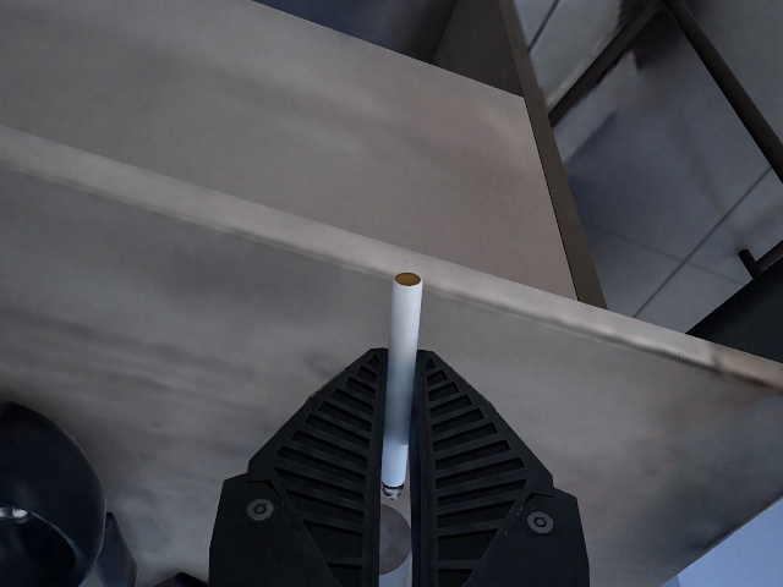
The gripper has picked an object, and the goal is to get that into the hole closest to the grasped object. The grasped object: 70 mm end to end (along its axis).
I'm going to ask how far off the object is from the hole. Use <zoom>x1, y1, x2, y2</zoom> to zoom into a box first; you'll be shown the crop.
<zoom>300, 387, 500, 587</zoom>
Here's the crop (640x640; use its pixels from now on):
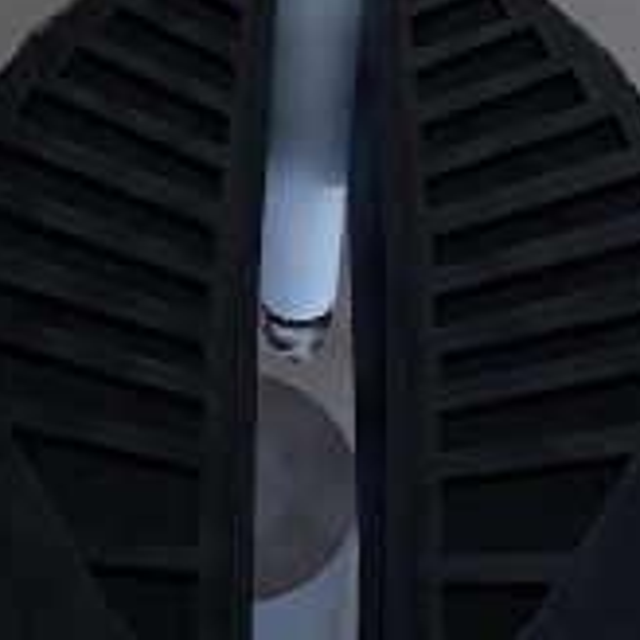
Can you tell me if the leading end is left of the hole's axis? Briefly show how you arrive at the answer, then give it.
Leading end at (292, 347), hole at (234, 482)
Gap along the axis ≈ 23.0 mm
Pushed straight in, it lands at (277, 484)
Its miss has a component of 43.1 px right
Scale that way ≈ 10.8 px/mm
Offset = 43.1 / 10.8 = 4.0 mm
Answer: no
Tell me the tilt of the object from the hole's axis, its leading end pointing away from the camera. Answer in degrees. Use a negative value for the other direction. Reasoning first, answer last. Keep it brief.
If it were straight, the object would be seen about 32° from end-on
It's seen about 40° from end-on
Its back end leans 40 - 32 = 8° away from the camera, so its leading end points toward the camera
Answer: -8
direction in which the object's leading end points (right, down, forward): [-0.05, 0.83, 0.55]
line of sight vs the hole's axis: 29°
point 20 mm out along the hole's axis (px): (244, 365)
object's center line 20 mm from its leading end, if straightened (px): (308, 209)
